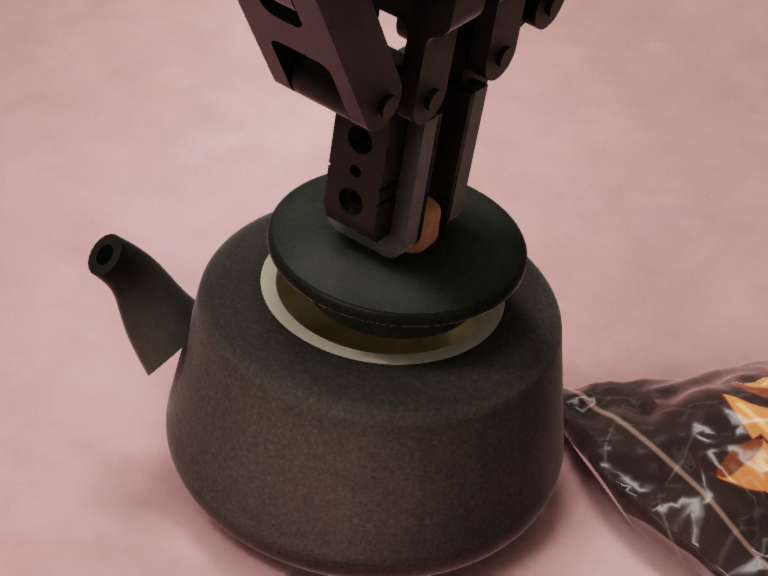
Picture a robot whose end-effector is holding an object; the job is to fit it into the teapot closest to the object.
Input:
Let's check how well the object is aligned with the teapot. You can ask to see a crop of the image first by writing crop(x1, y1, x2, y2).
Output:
crop(150, 80, 540, 470)
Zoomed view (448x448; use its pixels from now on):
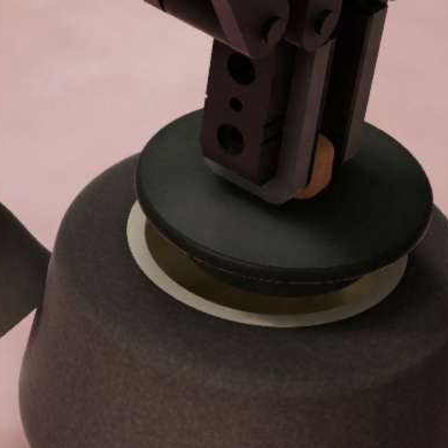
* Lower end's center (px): [278, 234]
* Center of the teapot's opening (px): [267, 237]
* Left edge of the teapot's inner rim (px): [144, 221]
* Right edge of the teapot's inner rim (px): [391, 253]
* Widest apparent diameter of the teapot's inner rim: 246 px
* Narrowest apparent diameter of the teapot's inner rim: 146 px
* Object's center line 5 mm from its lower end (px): [280, 214]
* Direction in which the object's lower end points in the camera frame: [-0.10, 0.80, 0.59]
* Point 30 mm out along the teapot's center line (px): [283, 116]
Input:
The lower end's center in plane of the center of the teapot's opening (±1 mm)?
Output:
No
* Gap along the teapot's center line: 3.6 mm
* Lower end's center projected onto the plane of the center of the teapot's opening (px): [276, 248]
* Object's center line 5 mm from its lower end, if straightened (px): [280, 214]
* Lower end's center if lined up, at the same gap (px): [269, 223]
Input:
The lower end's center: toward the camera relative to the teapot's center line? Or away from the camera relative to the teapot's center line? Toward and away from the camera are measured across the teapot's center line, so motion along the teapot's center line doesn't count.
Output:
Toward
